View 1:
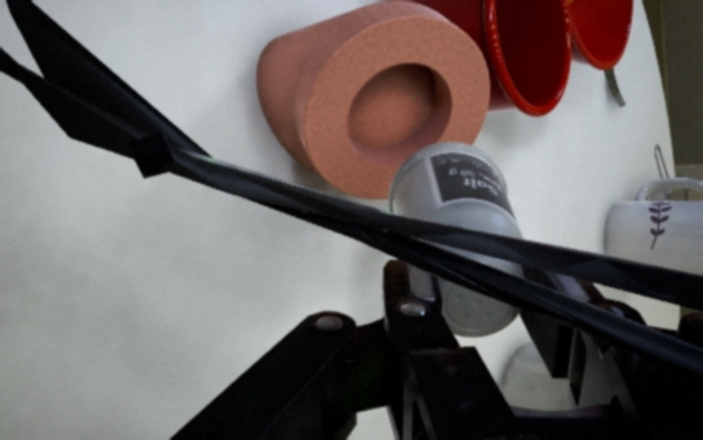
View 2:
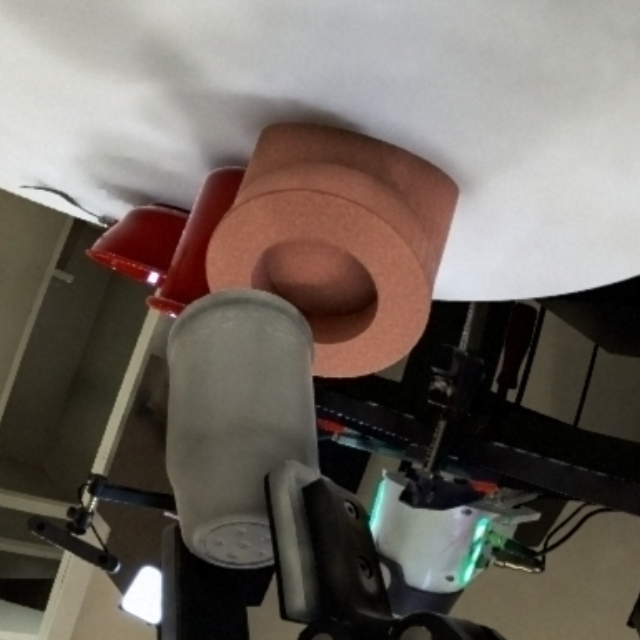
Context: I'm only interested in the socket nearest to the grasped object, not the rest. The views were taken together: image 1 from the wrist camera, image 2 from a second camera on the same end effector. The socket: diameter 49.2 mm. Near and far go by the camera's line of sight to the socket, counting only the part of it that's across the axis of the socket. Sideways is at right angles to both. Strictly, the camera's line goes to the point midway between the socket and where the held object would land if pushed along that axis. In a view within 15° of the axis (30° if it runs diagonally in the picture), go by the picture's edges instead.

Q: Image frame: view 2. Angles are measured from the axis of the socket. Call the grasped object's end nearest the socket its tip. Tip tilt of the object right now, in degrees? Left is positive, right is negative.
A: +18°

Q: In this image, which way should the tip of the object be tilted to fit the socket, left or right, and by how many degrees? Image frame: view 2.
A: Right, 18 degrees

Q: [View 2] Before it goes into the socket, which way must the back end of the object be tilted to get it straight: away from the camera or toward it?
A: The back end must be tilted 12° away from the camera.

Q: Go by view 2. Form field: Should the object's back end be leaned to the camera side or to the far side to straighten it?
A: The back end should be leaned 12° to the far side.

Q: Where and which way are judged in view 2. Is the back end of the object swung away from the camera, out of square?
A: No

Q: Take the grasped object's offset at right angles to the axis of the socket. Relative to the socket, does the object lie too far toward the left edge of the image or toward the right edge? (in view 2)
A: It lies too far toward the left edge.

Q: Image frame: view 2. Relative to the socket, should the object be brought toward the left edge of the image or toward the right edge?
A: It should be brought toward the right edge.

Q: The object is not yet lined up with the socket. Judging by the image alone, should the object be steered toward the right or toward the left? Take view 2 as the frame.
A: Toward the right

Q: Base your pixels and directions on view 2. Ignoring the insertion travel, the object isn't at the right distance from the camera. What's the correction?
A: Move it farther from the camera.
